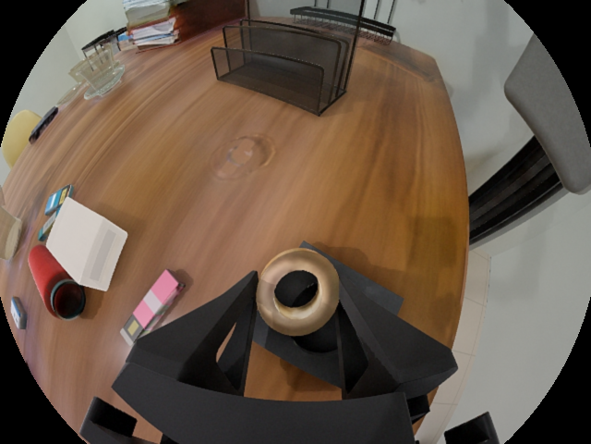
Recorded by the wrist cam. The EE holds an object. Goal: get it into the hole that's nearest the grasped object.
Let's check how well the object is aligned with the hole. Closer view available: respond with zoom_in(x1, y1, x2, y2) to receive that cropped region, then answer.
zoom_in(170, 180, 390, 400)
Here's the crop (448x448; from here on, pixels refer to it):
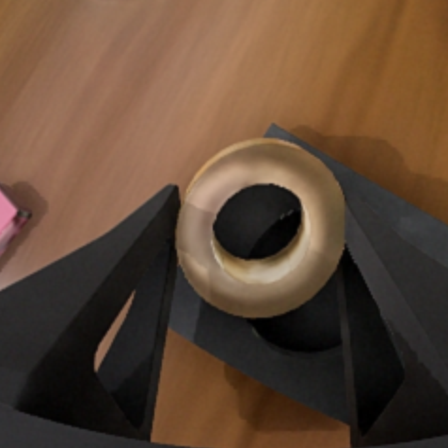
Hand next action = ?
Tilt the object's rear end 3 deg right and 20 deg toward the top of the picture, pivoting on its leading end. Move the object 20 mm right and 19 mm toward the bottom of the picture. Then push it straight in.
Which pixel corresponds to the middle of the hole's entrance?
[321, 280]
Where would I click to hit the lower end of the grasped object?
[256, 217]
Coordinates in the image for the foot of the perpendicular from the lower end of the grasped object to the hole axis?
[328, 282]
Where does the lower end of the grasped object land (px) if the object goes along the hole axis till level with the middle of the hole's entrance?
[254, 221]
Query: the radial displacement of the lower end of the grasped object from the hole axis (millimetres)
28
